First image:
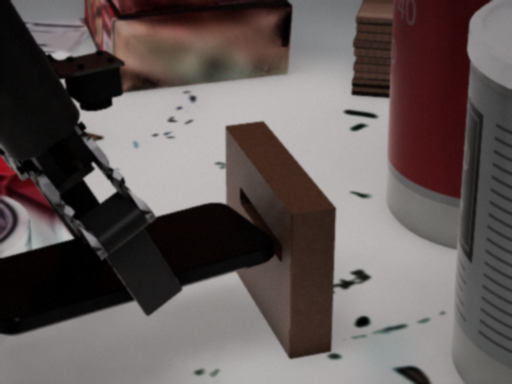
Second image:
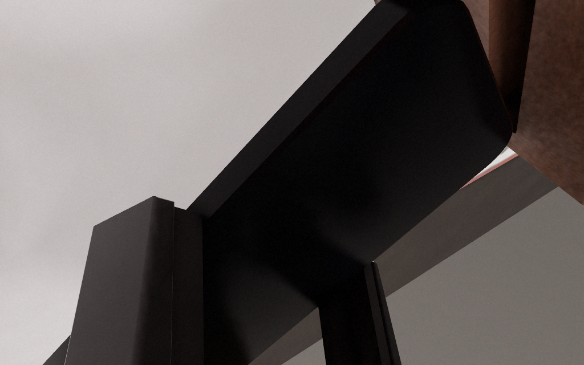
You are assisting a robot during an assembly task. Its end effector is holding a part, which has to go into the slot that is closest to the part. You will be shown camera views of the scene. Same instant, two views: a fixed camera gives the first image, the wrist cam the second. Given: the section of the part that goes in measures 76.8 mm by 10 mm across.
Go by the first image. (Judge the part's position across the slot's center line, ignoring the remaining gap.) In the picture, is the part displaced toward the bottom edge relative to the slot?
Yes
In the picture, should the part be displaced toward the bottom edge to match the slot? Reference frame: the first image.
No
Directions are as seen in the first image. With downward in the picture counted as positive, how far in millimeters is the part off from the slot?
+1.4 mm
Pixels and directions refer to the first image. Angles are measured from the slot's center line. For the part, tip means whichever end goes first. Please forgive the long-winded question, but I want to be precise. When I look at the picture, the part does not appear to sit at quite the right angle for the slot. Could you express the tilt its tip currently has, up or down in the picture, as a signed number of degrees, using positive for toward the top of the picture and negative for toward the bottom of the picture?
+6°
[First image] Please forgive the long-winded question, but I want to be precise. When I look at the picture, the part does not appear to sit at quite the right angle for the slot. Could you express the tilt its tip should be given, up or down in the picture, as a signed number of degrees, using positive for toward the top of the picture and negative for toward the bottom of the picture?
-6°
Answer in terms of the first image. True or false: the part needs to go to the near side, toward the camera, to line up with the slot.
False
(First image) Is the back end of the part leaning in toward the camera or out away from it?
toward
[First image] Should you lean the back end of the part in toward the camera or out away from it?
away
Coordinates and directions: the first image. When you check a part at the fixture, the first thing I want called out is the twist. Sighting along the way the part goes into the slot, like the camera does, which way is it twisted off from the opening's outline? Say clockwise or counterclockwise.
counterclockwise
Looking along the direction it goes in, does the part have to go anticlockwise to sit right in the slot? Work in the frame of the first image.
No
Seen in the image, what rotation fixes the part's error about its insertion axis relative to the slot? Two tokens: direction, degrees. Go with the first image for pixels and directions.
clockwise 5
